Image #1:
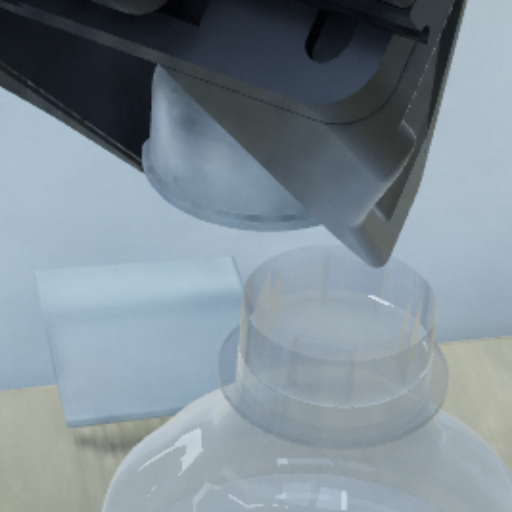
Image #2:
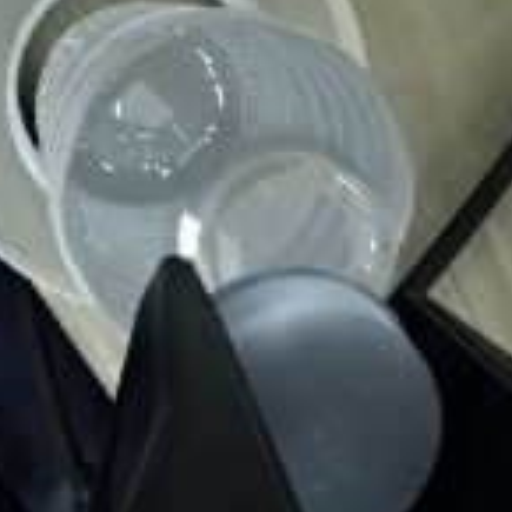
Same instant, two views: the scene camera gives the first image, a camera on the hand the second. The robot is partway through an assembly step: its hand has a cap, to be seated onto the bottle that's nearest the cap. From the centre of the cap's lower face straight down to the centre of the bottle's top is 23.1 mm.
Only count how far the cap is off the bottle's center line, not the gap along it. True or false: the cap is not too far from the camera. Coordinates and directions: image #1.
True

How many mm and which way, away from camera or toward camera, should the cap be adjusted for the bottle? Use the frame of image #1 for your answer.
5.0 mm away from the camera.

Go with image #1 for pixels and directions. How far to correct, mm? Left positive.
-10.7 mm

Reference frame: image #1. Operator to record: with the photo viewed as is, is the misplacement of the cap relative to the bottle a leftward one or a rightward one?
Leftward

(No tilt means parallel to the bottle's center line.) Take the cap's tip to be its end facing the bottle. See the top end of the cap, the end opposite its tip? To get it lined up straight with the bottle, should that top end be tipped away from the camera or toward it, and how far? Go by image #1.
Away from the camera, 1.8 degrees.
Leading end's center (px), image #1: [263, 161]
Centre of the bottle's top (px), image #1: [340, 298]
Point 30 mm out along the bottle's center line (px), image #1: [358, 97]
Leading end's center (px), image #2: [285, 390]
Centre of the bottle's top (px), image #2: [308, 261]
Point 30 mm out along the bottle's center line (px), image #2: [389, 339]
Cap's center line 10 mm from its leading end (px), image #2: [311, 432]
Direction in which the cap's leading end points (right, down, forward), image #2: [-0.18, -0.19, 0.97]
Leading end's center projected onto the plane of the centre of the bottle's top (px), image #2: [240, 321]
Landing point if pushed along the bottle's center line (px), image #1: [254, 315]

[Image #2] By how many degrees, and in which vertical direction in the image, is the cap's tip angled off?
1.9° up
